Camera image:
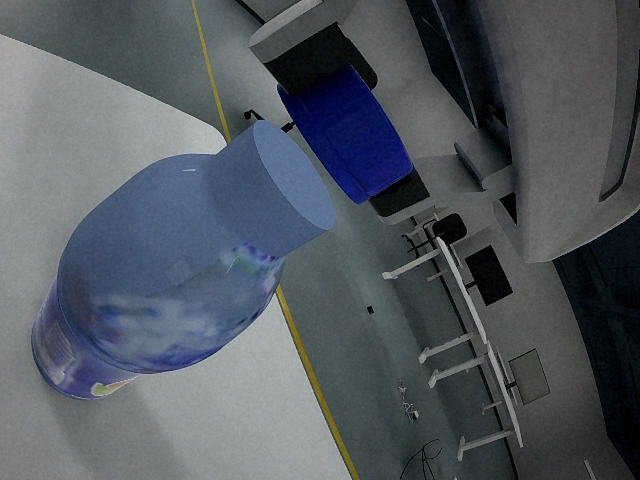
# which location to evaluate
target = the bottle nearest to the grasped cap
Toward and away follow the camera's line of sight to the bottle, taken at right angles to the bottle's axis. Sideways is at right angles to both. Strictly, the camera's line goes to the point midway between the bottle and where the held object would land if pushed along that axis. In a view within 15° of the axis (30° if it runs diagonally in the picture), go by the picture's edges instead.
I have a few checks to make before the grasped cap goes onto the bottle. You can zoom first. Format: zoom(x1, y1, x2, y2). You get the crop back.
zoom(150, 60, 410, 320)
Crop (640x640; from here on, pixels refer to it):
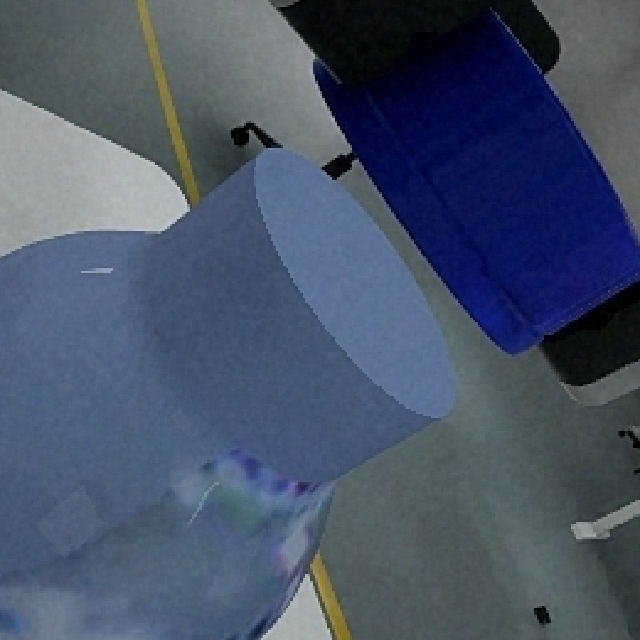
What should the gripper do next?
Swing the grasped cap's back end 6° toward the viewer, pivoting on its leading end. Shift the grasped cap 3 mm toward the bottom of the picture and 6 mm toward the viewer. Then push it straight on.
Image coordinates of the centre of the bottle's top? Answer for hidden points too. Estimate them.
(364, 276)
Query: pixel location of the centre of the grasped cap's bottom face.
(418, 205)
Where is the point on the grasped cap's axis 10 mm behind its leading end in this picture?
(493, 156)
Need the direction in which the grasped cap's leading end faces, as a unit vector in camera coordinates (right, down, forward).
[-0.82, 0.50, 0.28]
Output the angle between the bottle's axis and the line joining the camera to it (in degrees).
71
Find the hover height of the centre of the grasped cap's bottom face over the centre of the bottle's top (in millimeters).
8
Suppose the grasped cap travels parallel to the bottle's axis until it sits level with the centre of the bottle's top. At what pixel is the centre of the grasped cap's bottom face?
(362, 244)
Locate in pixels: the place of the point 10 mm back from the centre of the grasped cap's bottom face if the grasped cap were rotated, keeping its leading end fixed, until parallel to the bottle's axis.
(492, 156)
